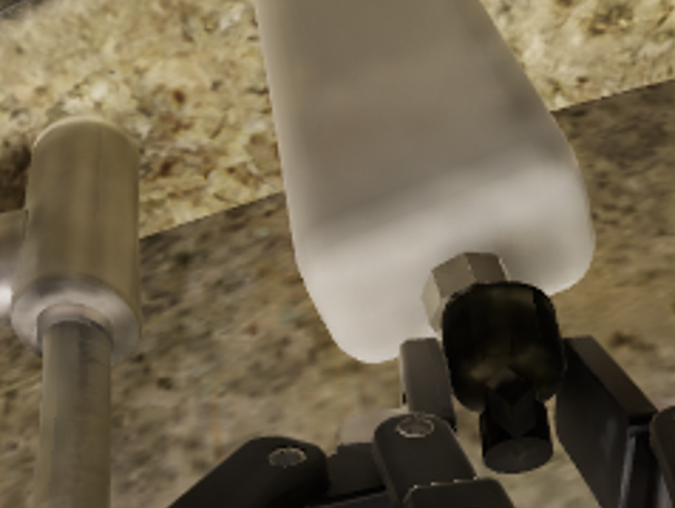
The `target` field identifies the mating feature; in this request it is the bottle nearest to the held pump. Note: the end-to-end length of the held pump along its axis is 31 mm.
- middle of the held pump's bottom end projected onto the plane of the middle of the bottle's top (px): [489, 297]
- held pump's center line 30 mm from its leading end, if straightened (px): [542, 443]
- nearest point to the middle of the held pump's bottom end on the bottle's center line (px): [484, 337]

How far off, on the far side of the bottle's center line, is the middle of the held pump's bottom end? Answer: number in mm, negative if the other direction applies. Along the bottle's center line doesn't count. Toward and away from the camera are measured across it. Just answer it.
-3.9

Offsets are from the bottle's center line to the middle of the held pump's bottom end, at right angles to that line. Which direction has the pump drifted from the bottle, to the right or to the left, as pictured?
It has drifted to the right.

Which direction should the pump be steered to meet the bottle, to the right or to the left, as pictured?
It should be steered to the left.

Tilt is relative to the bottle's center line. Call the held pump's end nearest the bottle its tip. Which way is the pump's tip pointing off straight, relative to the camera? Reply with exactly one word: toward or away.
toward

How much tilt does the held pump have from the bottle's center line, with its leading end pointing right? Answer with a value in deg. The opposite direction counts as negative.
+9

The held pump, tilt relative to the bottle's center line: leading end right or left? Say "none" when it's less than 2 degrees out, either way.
right
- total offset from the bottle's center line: 5.5 mm
